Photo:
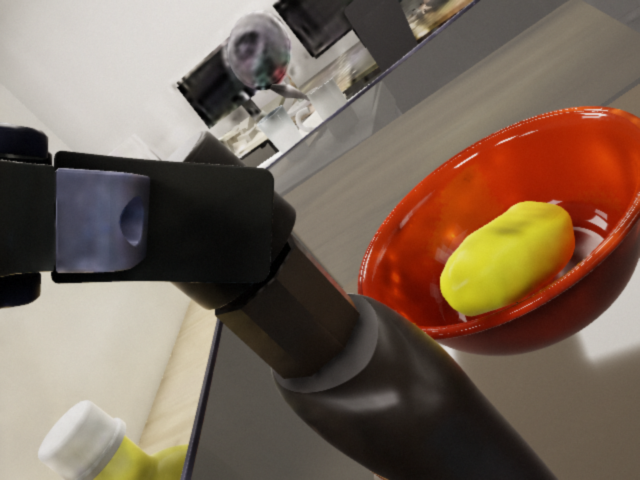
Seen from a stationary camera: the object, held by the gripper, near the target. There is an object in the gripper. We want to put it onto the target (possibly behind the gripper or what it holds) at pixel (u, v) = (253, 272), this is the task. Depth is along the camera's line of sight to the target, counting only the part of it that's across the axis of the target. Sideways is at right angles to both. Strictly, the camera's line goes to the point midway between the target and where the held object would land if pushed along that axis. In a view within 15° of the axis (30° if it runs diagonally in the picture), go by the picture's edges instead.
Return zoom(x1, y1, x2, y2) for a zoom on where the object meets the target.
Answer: zoom(200, 190, 360, 350)
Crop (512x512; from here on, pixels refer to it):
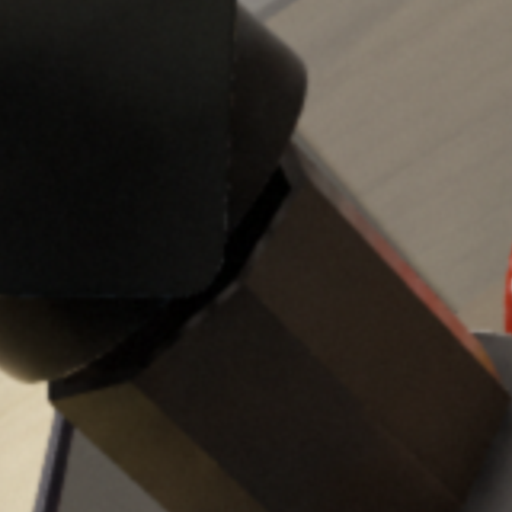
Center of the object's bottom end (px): (155, 213)
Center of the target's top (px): (171, 262)
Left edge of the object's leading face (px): (9, 375)
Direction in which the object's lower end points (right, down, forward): [0.67, 0.64, 0.39]
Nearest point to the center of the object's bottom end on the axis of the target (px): (147, 237)
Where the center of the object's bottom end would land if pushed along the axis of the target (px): (179, 238)
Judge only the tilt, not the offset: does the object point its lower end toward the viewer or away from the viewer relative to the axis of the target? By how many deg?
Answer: Away, 1°
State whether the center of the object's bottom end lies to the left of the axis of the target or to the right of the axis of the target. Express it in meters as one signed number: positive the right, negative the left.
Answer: 0.002
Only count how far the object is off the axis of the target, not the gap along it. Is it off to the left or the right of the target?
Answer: right
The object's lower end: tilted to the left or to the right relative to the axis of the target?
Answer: Right
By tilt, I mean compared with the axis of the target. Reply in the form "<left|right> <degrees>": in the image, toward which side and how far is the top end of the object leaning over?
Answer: left 4
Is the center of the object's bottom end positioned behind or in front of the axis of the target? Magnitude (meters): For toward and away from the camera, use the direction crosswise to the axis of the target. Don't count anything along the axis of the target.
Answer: Behind, 0.003 m
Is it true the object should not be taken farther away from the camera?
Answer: Yes
